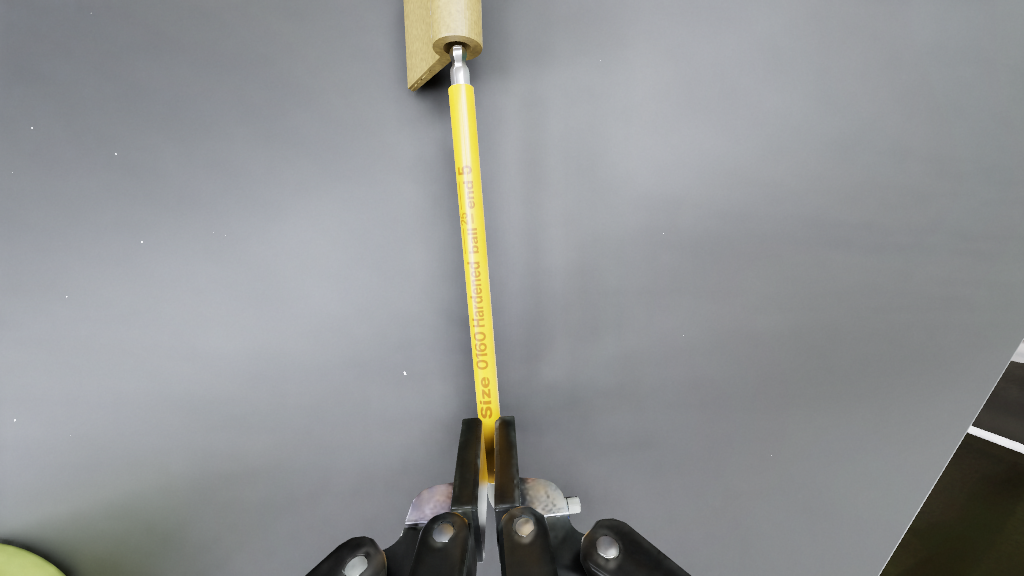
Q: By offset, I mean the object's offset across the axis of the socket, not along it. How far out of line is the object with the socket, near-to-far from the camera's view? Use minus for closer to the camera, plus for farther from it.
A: -3 mm
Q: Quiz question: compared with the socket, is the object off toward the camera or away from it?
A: Toward it
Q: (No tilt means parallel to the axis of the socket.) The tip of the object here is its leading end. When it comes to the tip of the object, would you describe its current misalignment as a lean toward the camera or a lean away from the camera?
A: Toward
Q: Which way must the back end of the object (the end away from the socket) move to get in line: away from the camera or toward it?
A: Toward it
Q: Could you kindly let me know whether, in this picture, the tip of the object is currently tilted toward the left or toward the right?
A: The tip is tilted toward the left.
